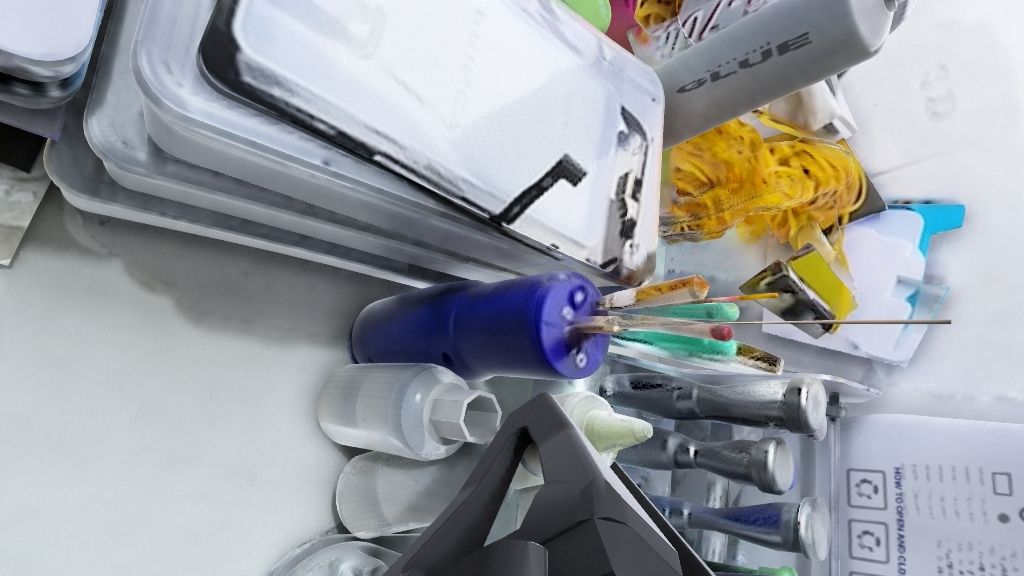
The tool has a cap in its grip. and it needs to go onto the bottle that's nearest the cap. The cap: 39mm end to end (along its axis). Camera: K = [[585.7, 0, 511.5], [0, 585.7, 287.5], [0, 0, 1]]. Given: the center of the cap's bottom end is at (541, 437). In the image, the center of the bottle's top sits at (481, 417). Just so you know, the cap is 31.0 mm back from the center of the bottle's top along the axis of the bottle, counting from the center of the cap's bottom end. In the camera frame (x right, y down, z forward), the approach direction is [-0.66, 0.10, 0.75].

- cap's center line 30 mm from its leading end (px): (619, 429)
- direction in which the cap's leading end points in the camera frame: [-0.64, 0.25, 0.72]
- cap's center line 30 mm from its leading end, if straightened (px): (621, 447)
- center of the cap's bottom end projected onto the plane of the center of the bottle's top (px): (477, 429)
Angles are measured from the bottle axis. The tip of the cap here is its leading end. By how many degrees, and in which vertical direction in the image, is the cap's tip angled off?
9° down
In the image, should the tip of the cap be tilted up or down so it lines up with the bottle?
up
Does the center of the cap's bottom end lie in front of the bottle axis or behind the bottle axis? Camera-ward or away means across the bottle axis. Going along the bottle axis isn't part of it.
in front
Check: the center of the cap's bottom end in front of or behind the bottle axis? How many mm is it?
in front, 1 mm
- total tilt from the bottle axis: 9 deg
